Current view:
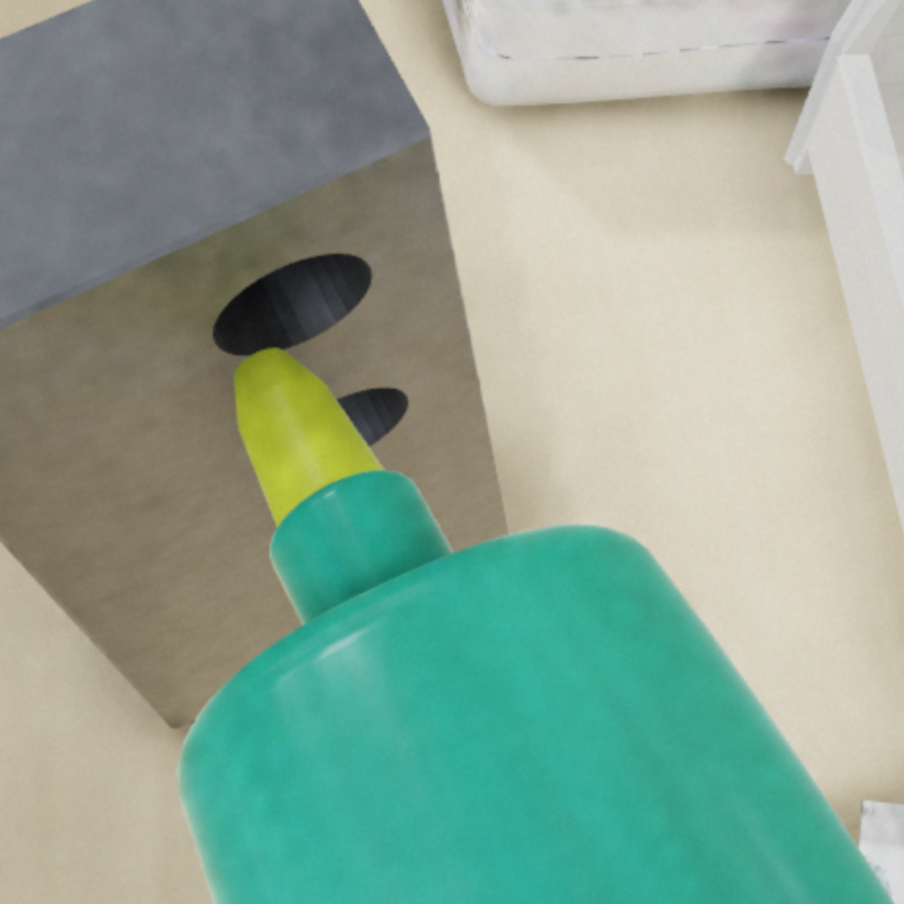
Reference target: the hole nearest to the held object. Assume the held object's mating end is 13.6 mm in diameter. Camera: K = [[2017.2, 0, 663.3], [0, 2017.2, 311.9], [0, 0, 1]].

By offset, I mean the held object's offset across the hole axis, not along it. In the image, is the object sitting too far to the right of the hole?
No
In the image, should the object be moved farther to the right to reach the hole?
Yes
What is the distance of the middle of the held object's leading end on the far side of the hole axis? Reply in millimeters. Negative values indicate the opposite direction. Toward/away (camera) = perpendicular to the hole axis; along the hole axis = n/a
+2.1
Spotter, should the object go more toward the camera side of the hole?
Yes
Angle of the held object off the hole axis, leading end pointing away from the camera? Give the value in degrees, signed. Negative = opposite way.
+5.1
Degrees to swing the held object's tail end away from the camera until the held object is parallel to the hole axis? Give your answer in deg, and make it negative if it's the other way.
+5.1
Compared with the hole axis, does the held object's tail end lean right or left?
Right
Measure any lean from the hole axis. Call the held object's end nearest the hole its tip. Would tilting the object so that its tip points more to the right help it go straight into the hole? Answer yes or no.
yes
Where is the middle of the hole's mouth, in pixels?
(293,305)
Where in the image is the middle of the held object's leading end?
(260,365)
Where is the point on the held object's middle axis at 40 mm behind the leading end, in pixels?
(462,747)
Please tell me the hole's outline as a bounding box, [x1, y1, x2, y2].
[212, 253, 371, 355]
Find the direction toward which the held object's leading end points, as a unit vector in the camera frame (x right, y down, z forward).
[-0.49, -0.75, 0.44]
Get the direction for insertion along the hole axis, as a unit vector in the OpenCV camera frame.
[-0.47, -0.80, 0.37]
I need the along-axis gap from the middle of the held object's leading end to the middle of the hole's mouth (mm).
2.8 mm
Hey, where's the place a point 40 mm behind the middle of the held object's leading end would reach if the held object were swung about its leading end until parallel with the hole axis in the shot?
(455,765)
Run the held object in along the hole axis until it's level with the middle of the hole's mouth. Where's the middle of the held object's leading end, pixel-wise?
(247,339)
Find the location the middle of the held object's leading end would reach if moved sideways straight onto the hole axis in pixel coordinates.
(306,331)
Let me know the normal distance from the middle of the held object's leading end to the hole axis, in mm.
5.3 mm
